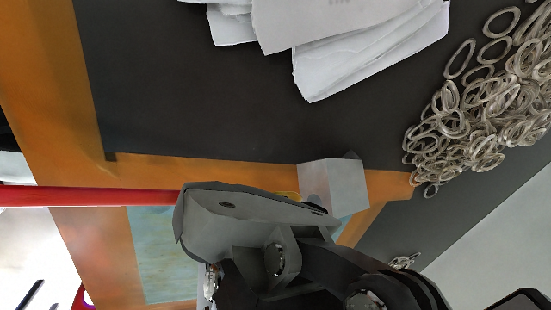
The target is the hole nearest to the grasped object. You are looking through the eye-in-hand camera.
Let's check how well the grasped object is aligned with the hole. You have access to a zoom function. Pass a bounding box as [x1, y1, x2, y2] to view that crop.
[250, 150, 350, 250]
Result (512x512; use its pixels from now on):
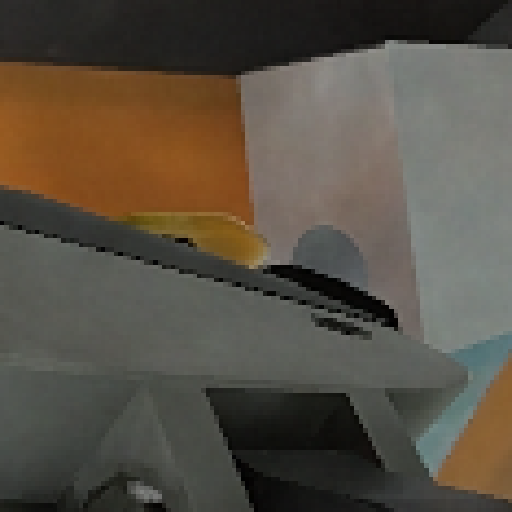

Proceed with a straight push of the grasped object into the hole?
No. Swing the grasped object's tail end 6° toward the bottom of the picture, pivoting on its leading end. Move the grasped object 4.8 mm toward the bottom of the picture and 2.7 mm nearer to the camera. Then guide it straight in.

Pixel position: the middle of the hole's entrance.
(327, 273)

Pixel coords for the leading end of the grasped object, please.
(270, 248)

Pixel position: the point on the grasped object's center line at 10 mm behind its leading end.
(222, 247)

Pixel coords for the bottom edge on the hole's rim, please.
(338, 321)

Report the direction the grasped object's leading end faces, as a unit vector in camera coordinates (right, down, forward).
[0.74, 0.15, 0.65]

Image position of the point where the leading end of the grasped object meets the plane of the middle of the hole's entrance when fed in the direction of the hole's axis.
(306, 242)

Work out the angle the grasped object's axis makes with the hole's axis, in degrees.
6
